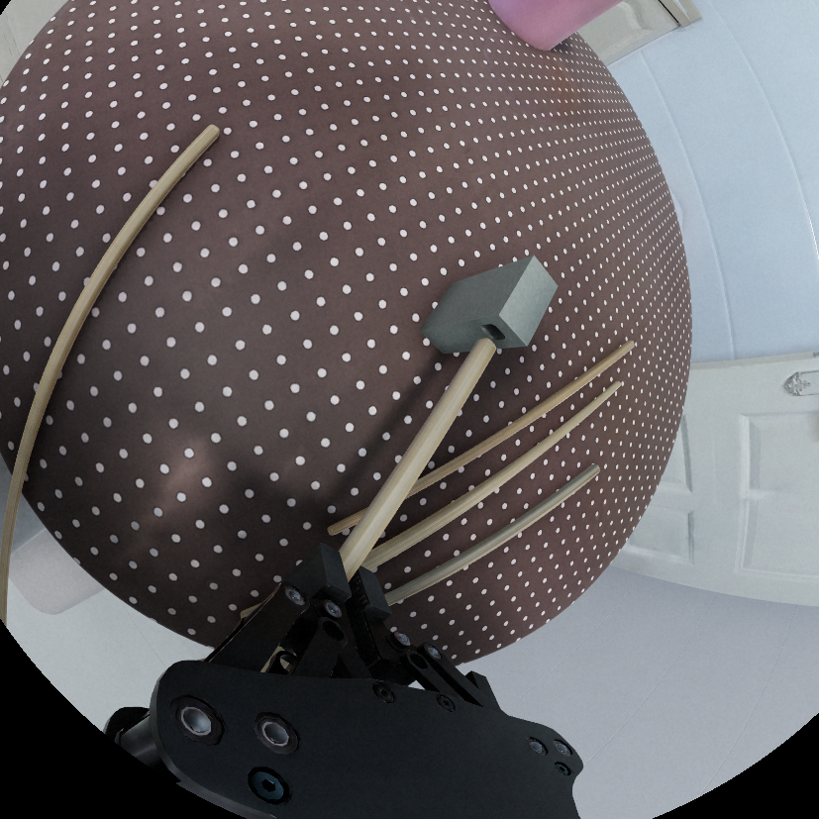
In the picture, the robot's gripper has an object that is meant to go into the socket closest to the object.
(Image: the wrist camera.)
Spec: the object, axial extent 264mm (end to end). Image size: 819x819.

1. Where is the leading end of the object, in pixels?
(488, 342)

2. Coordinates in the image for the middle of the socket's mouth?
(492, 332)

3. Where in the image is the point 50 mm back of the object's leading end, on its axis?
(415, 459)

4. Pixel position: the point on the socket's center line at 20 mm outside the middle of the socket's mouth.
(465, 377)

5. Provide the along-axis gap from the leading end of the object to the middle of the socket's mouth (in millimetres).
2.8 mm

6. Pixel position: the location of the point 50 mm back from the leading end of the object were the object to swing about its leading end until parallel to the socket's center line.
(414, 462)

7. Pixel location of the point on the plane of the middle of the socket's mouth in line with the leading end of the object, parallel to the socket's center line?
(491, 336)

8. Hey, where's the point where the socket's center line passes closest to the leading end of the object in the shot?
(489, 338)

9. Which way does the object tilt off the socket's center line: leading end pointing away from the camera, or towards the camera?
Away

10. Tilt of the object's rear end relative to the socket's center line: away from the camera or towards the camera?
Towards

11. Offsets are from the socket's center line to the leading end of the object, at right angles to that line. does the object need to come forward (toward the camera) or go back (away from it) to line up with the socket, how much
forward, 3.2 mm

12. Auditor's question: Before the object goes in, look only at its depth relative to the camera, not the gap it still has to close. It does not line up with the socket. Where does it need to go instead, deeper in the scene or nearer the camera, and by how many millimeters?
Nearer the camera, 3.2 mm

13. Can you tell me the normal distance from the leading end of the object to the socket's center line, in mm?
3.2 mm
